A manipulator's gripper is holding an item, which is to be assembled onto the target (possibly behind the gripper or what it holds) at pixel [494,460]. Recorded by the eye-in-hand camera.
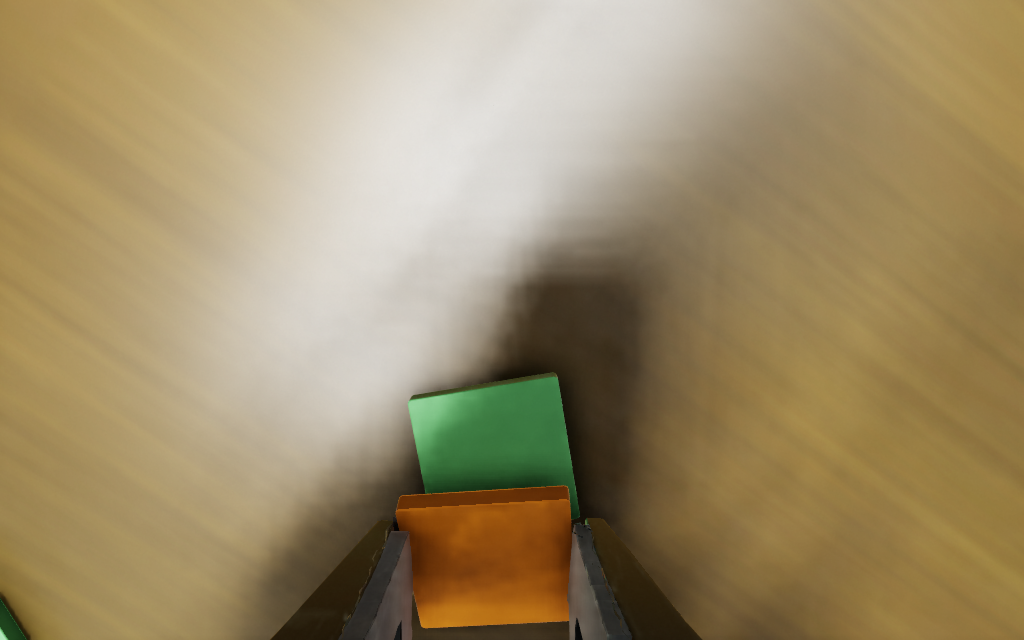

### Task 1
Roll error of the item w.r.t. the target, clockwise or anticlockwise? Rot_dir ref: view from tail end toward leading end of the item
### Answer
Clockwise
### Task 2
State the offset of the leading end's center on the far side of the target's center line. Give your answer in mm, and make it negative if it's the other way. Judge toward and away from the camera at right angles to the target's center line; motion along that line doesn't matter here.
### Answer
11
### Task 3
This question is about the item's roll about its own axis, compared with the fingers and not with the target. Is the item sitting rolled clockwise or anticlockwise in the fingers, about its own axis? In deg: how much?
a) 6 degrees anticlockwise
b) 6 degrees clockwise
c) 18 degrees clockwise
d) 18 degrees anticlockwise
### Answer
a
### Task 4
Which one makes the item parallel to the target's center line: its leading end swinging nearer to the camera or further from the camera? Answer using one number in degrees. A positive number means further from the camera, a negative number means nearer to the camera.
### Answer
18
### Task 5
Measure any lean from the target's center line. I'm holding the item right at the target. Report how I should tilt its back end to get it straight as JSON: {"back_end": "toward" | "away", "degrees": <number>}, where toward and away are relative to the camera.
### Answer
{"back_end": "toward", "degrees": 18}
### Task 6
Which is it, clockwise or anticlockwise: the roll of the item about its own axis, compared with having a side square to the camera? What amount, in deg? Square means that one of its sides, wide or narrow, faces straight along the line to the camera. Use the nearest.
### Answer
Anticlockwise, 8 degrees
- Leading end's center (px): x=491, y=551
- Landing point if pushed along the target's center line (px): x=493, y=524
